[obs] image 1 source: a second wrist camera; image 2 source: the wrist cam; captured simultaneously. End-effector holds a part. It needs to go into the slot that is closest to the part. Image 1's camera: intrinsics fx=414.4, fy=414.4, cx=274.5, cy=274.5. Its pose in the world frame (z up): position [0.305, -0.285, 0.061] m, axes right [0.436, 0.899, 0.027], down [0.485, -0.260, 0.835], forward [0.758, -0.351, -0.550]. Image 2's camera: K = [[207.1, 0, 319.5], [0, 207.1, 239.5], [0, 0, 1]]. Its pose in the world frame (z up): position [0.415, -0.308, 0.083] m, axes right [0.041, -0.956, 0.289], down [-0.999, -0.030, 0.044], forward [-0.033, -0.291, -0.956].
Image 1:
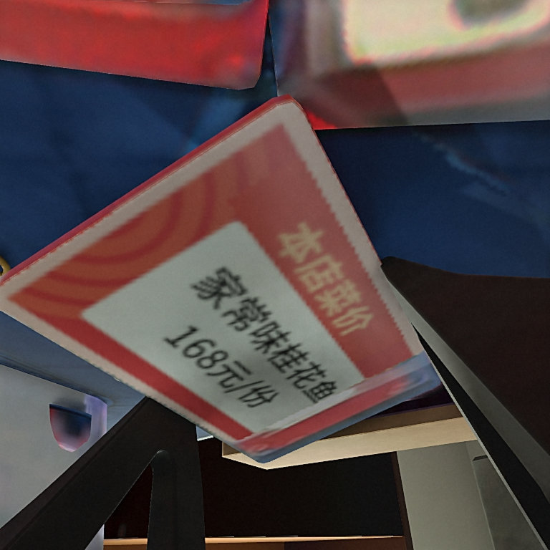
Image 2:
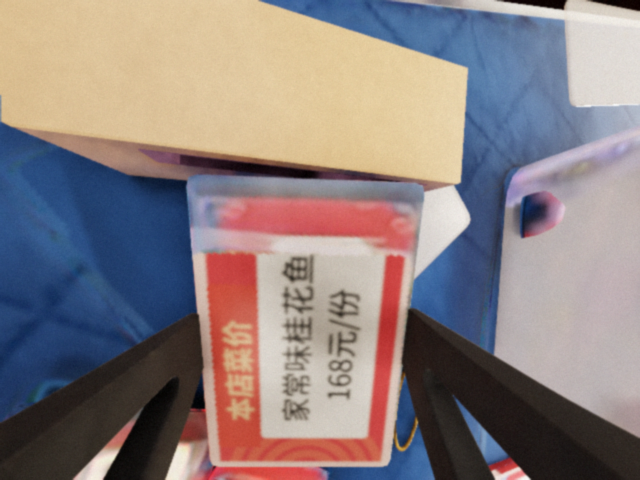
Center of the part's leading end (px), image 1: [347, 422]
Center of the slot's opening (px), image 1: [345, 407]
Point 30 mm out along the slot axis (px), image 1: [309, 378]
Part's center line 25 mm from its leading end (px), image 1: [311, 387]
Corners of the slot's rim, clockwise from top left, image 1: [252, 412], [451, 373], [459, 401], [253, 437]
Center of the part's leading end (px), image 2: [307, 178]
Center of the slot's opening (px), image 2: [306, 174]
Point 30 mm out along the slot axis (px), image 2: [302, 281]
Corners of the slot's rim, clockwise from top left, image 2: [163, 152], [415, 183], [398, 188], [178, 164]
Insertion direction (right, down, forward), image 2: [0.04, -1.00, -0.03]
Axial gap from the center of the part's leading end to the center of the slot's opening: 2.5 mm
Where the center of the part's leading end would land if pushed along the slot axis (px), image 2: [308, 168]
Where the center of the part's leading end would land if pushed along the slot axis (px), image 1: [349, 423]
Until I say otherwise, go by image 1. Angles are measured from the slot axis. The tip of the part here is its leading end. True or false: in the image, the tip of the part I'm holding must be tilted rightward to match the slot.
False
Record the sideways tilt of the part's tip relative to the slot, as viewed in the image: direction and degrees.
Right, 3°
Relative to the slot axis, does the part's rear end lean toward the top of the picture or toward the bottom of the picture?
Up
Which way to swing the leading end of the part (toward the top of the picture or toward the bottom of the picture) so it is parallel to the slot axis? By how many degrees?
9° up
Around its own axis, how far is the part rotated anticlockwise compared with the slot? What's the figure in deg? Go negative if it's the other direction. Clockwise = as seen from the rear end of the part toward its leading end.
14
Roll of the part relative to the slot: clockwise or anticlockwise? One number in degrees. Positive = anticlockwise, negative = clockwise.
14
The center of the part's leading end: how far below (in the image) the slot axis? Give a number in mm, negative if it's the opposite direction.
5.1
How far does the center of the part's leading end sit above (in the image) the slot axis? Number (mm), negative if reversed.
-5.1
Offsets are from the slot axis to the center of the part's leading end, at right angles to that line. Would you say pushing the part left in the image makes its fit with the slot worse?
No
